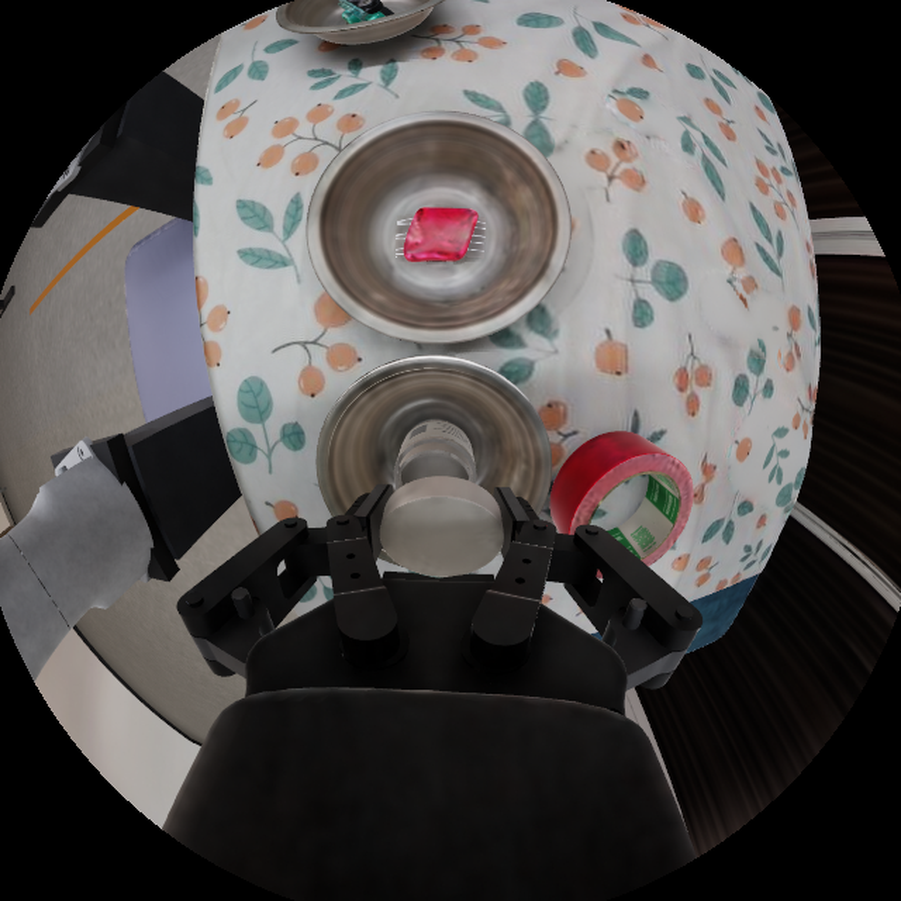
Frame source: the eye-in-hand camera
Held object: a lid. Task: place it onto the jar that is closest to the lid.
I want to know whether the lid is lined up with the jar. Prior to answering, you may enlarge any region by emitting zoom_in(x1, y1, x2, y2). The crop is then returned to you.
zoom_in(340, 400, 550, 610)
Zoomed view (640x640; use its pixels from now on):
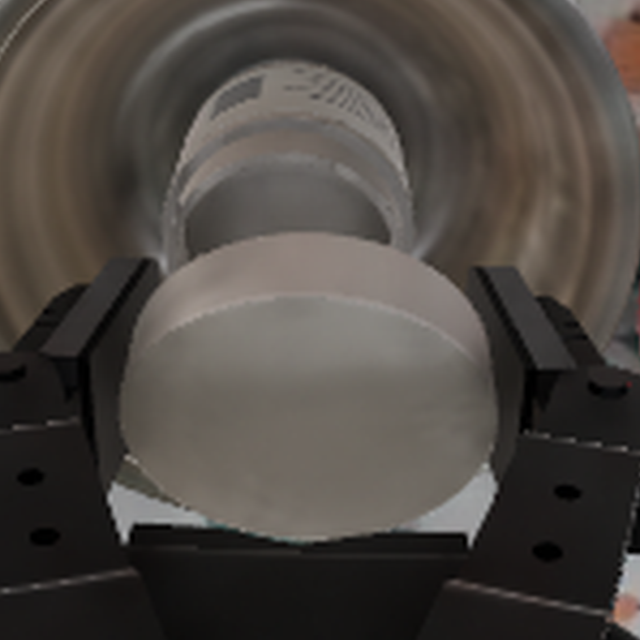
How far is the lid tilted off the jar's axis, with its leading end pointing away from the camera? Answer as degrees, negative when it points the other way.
-13
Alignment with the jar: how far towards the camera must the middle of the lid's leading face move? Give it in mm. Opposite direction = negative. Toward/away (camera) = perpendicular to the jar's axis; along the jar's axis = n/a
-3
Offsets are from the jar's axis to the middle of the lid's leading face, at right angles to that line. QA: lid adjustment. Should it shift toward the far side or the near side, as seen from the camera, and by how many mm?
Far side, 3 mm
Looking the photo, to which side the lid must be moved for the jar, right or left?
Left
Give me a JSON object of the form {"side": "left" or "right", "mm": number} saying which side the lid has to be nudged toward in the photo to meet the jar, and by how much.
{"side": "left", "mm": 5}
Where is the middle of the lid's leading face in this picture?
(309, 371)
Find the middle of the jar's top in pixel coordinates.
(285, 264)
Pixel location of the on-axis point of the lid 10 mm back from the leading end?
(307, 424)
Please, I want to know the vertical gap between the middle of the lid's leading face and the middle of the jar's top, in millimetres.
39 mm
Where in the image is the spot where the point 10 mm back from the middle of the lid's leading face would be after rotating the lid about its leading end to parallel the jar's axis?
(309, 412)
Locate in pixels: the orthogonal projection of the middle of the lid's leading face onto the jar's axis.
(277, 389)
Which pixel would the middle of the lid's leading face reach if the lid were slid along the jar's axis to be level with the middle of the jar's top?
(312, 248)
